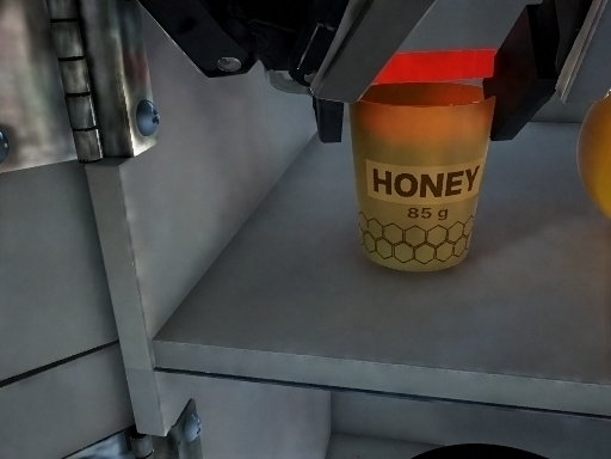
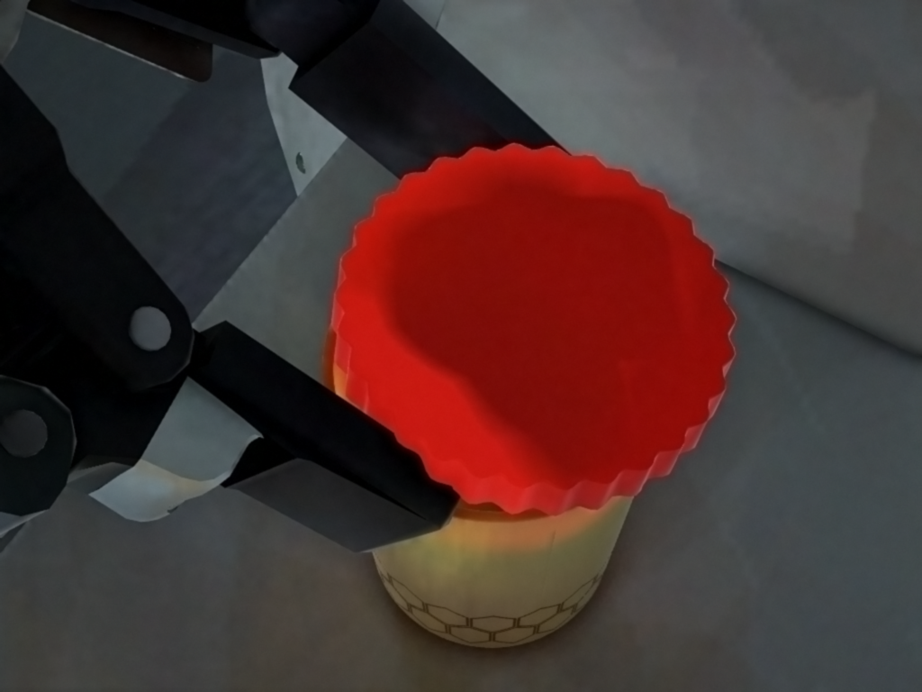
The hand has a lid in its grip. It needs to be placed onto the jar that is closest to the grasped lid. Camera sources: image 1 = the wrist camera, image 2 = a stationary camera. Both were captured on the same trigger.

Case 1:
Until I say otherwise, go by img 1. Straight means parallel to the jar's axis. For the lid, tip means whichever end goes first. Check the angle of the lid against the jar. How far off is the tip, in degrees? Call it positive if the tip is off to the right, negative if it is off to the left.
+2°
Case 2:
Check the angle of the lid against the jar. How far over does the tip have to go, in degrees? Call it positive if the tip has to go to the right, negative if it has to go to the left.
-2°
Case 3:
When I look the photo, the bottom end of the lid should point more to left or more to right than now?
left
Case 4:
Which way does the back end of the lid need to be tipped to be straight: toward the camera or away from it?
The back end needs to be tipped toward the camera.
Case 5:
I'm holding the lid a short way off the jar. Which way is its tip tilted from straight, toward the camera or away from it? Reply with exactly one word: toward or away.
toward
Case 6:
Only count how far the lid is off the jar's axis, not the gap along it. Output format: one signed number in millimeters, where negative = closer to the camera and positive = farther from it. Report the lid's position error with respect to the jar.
2.6
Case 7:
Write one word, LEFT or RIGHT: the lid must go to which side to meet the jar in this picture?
RIGHT
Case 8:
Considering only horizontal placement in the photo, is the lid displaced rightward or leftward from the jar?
It's displaced leftward.
